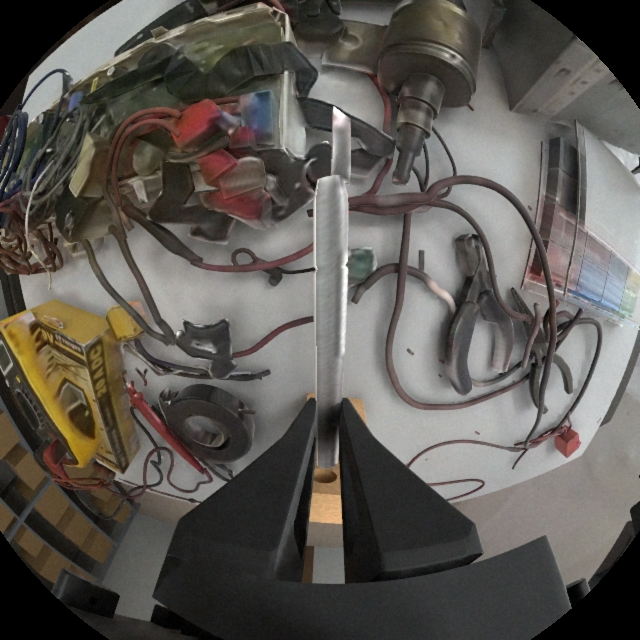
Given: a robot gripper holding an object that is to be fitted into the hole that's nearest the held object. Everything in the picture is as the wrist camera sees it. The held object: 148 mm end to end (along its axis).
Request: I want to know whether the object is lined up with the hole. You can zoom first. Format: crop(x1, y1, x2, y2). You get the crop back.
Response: crop(270, 410, 370, 510)
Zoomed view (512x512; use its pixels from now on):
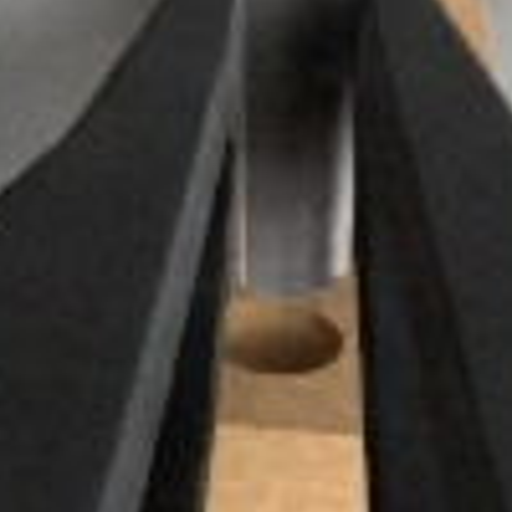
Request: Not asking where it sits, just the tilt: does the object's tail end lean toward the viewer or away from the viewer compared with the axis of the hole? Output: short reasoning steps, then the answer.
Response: If it were straight, the object would be seen about 39° from end-on
It's seen about 33° from end-on
Its tail end leans 39 - 33 = 6° toward the viewer, so its leading end points away from the viewer
Final answer: toward
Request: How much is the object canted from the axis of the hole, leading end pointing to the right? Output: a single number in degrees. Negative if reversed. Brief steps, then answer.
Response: Leading end at [289, 284]
30 mm back along its center line: [294, 95]
If it were straight, that would be at [346, 77]
The difference has a component of 45.7 px to the left
At about 11.68 px/mm, that's 45.7 / 11.68 = 3.9 mm
Its tail end leans asin(3.9 / 30) = 7° that way, so its leading end points to the right
Final answer: 7
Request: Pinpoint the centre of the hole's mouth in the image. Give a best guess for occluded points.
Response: [271, 335]
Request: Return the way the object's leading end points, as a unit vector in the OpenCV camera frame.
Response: [0.00, 0.90, 0.43]
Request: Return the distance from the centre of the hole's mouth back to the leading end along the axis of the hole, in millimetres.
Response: 6.5
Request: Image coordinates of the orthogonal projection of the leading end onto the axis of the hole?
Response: [281, 299]
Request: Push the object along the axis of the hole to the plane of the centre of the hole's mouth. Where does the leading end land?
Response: [278, 321]
